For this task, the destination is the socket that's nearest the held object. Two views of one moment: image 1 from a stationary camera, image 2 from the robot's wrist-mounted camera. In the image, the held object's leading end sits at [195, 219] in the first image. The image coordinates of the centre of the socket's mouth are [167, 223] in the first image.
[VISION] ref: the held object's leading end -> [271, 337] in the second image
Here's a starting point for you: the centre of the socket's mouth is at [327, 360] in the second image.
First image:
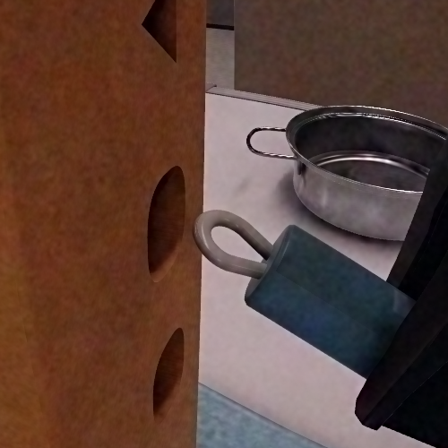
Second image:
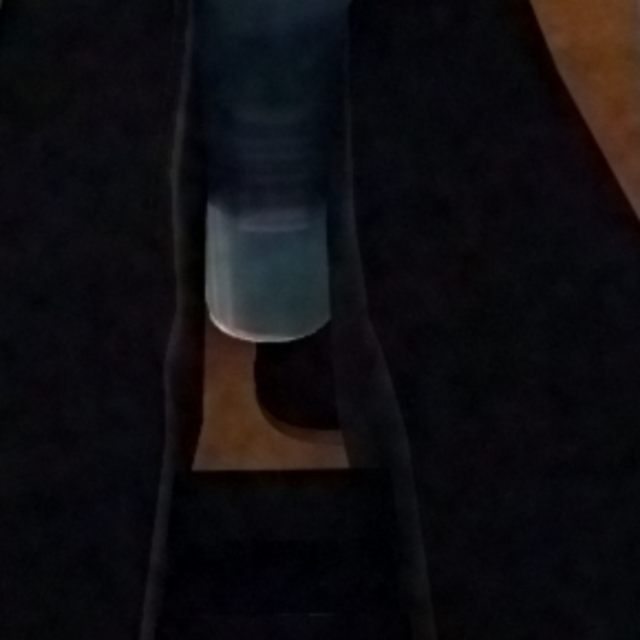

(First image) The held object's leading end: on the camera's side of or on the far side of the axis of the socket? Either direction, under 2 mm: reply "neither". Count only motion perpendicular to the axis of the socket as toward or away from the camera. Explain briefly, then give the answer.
Leading end at [195, 219], socket at [167, 223]
Gap along the axis ≈ 2.2 mm
Pushed straight in, it lands at [181, 217]
Its miss has a component of 12.8 px away from the camera
Scale that way ≈ 2.01 px/mm
Offset = 12.8 / 2.01 = 6.4 mm
Answer: Far side
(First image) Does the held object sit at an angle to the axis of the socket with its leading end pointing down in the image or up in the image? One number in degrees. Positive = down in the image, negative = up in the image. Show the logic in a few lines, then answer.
Leading end at [195, 219]
30 mm back along its center line: [354, 318]
If it were straight, that would be at [389, 254]
The difference has a component of 72.7 px down in the image
At about 6.51 px/mm, that's 72.7 / 6.51 = 11.2 mm
Its tail end leans asin(11.2 / 30) = 22° that way, so its leading end points up in the image
Answer: -22
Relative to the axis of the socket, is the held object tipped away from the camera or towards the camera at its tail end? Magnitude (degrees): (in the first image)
Away, 15°
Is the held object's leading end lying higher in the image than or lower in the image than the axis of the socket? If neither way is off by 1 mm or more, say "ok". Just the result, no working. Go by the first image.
Higher
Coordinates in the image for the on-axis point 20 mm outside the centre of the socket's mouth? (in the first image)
[304, 246]
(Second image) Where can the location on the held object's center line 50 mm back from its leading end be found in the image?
[269, 15]
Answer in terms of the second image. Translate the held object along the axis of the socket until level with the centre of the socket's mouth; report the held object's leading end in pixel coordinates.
[270, 337]
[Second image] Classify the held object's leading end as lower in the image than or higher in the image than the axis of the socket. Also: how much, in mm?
Higher, 2.4 mm
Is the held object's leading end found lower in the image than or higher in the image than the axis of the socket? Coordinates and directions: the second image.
Higher
